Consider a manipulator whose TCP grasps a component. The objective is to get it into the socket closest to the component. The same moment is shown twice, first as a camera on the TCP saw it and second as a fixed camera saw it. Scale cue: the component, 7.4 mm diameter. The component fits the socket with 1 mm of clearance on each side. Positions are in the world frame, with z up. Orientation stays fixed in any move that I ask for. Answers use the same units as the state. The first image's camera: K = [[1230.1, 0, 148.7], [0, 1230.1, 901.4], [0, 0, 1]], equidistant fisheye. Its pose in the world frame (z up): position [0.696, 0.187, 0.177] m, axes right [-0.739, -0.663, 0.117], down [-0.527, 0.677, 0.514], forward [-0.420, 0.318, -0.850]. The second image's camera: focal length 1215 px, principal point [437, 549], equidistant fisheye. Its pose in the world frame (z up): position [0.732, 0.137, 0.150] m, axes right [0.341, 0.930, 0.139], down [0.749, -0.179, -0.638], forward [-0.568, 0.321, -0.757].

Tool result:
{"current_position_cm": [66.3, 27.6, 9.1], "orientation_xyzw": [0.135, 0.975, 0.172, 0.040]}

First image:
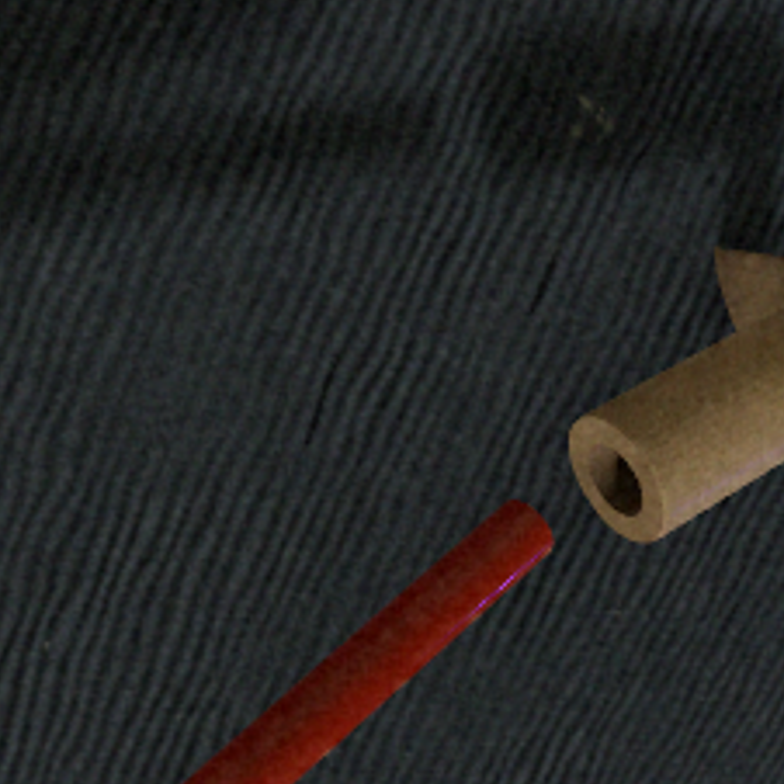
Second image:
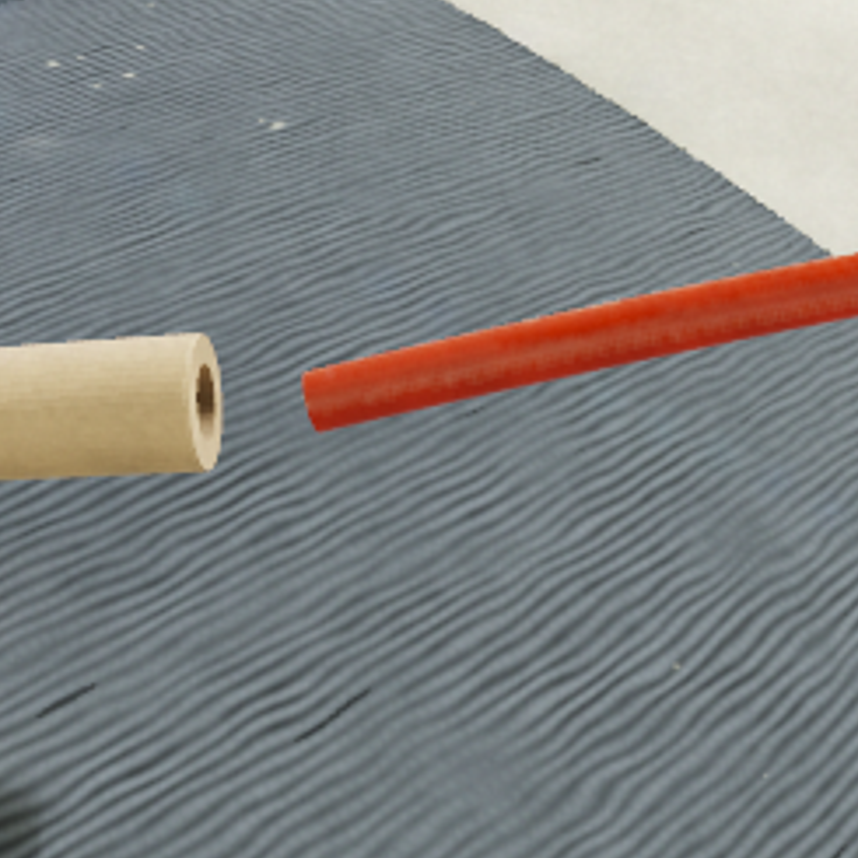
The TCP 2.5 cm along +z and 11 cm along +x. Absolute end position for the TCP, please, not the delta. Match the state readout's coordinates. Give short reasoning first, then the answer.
Now at [66.3, 27.6, 9.1]
Move by [11.0, 0.0, 2.5]
x: 66.3 + 11.0 = 77.3
y: 27.6 + 0.0 = 27.6
z: 9.1 + 2.5 = 11.6
Final answer: [77.3, 27.6, 11.6]
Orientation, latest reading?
[0.135, 0.975, 0.172, 0.040]
